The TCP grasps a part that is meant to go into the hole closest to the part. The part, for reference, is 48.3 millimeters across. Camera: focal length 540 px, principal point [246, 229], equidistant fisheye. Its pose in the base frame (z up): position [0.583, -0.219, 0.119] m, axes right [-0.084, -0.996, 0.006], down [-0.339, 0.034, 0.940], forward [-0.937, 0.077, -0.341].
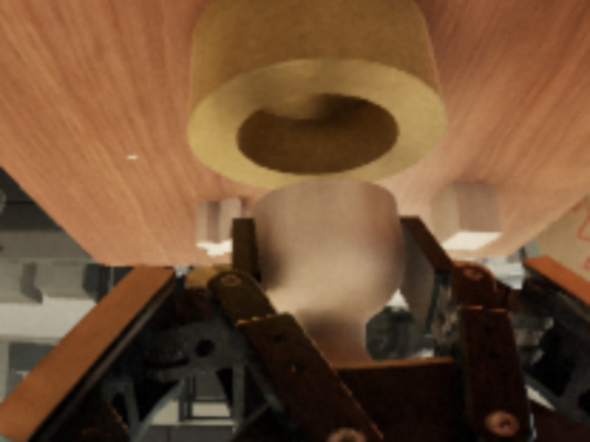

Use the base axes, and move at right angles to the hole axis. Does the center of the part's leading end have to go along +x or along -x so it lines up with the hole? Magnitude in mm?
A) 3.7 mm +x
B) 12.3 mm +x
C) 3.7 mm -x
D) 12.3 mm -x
B

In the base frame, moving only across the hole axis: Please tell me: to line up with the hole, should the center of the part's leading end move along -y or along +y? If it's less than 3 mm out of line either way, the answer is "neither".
neither

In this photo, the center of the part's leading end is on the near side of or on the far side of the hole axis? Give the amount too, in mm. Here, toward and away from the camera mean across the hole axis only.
far side, 12.4 mm

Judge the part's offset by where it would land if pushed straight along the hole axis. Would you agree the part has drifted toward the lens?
No

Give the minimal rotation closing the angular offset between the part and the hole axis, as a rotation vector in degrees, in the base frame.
[0, 0, 0]

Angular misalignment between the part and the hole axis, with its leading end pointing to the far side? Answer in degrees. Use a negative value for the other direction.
0

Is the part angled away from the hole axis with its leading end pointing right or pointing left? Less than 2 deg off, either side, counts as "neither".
neither

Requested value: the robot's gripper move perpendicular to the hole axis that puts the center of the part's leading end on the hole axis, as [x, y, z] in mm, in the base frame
[12.3, 1.5, 0.0]

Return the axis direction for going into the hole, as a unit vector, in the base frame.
[0.00, 0.00, -1.00]
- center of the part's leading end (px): [324, 209]
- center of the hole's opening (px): [317, 139]
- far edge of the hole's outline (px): [320, 174]
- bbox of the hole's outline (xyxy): [236, 93, 398, 174]
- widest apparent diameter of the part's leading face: 144 px
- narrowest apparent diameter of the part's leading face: 55 px
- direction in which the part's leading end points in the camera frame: [-0.01, -0.94, 0.34]
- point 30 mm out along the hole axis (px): [323, 230]
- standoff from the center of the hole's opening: 18.4 mm
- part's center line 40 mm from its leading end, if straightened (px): [331, 334]
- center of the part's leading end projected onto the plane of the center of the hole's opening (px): [321, 157]
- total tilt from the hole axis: 0 deg
